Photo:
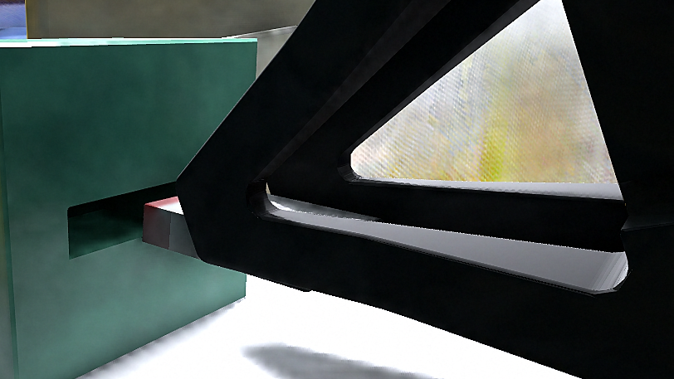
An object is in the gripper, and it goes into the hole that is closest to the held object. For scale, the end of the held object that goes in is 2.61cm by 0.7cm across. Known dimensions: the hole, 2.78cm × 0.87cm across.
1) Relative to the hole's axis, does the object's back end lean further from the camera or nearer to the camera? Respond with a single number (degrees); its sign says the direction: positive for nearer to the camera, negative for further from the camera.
-1.1
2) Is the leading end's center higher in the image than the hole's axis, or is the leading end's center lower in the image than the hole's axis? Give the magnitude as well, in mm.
3.4 mm higher
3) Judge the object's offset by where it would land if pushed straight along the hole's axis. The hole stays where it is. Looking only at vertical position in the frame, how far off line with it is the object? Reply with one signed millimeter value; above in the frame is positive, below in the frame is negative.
+3.4 mm
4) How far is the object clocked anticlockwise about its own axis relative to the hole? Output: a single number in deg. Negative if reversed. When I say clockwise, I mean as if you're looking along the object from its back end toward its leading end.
-1.3
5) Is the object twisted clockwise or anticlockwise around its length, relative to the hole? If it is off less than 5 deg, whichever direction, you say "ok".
ok
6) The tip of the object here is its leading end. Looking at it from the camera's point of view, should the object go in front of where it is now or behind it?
front
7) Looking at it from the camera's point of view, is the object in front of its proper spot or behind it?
behind
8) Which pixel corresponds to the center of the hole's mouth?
[127, 217]
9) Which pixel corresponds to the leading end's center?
[186, 210]
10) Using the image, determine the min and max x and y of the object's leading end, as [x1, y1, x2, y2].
[140, 183, 226, 241]
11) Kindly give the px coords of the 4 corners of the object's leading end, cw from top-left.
[142, 203], [226, 183], [223, 217], [140, 241]
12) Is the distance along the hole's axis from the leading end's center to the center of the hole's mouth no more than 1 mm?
Yes
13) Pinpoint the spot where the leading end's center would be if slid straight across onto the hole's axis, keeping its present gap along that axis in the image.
[129, 217]
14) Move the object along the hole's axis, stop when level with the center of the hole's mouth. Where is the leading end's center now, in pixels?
[184, 210]
